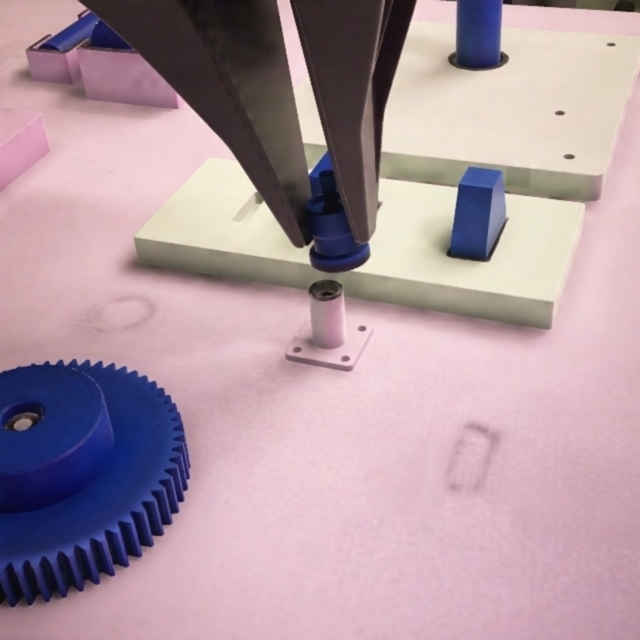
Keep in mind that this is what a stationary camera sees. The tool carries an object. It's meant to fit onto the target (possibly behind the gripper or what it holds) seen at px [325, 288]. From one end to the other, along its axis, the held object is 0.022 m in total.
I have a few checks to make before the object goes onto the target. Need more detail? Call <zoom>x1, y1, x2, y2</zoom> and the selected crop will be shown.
<zoom>260, 180, 440, 360</zoom>
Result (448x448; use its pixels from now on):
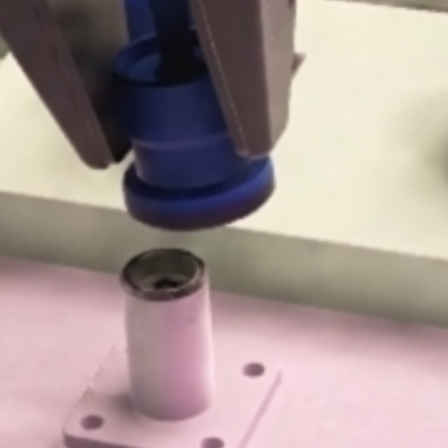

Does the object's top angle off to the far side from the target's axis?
Yes

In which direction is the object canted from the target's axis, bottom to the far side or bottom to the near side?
Near side

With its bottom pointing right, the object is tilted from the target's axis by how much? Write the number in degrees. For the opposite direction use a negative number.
5.1

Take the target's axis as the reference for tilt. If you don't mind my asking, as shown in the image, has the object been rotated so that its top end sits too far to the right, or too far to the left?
Its top end sits 5.1° too far to the left.

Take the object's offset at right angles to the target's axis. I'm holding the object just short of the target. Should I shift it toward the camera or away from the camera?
I should shift it toward the camera.

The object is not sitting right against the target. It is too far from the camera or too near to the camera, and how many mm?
Too far from the camera, by 2 mm.

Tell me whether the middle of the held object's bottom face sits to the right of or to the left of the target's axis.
Right

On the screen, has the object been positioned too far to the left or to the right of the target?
It has been positioned too far to the right.

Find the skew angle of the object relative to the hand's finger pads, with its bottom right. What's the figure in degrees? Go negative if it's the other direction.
0.0
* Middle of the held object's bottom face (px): (201,198)
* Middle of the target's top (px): (163,271)
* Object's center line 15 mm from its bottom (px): (176,52)
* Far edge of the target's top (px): (162,245)
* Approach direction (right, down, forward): [0.07, 0.80, 0.59]
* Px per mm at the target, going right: 10.5
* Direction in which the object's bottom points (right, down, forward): [0.16, 0.86, 0.48]
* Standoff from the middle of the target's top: 0.006 m
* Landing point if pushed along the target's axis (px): (204,255)
